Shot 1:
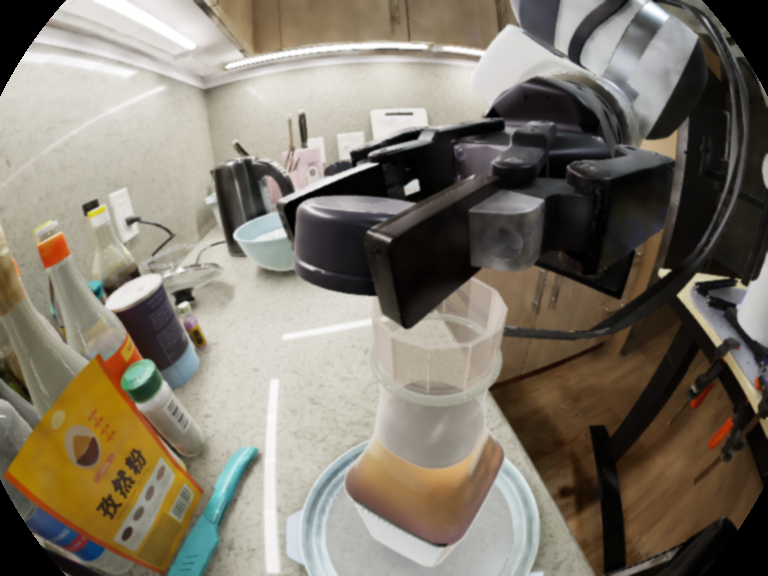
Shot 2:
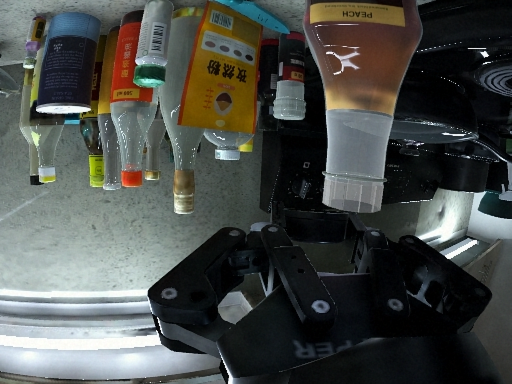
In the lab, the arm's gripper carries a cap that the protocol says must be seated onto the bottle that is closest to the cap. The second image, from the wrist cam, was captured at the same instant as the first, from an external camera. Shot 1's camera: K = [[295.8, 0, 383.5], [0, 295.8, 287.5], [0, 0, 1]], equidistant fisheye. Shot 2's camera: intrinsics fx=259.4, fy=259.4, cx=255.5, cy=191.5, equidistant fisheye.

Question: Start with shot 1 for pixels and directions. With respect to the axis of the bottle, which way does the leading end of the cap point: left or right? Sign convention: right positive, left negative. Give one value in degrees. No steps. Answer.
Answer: -9

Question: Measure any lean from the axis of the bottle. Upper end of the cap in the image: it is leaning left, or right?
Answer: right

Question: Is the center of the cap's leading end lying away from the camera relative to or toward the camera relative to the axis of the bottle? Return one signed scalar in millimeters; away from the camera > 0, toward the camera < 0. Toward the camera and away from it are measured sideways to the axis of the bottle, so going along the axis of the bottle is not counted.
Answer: 10.7

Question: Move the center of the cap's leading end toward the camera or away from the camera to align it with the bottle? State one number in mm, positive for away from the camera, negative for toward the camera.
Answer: -10.7

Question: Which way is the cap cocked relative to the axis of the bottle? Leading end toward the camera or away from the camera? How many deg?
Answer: Toward, 7°

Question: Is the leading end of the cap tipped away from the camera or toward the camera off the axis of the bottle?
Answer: Toward
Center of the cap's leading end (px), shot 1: (367, 266)
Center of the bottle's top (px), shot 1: (439, 303)
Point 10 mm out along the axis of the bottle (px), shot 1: (440, 268)
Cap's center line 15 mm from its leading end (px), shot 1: (371, 213)
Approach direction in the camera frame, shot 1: [0.07, 0.86, 0.50]
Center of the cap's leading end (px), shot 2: (315, 210)
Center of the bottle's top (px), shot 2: (351, 205)
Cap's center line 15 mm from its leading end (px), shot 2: (313, 234)
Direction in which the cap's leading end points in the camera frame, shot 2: [0.06, -1.00, 0.01]
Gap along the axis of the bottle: 6.4 mm
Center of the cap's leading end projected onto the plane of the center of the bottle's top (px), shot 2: (316, 200)
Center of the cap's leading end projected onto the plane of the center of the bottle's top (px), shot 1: (369, 285)

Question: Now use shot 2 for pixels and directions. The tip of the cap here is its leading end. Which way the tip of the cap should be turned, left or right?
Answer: It should be turned to the right.
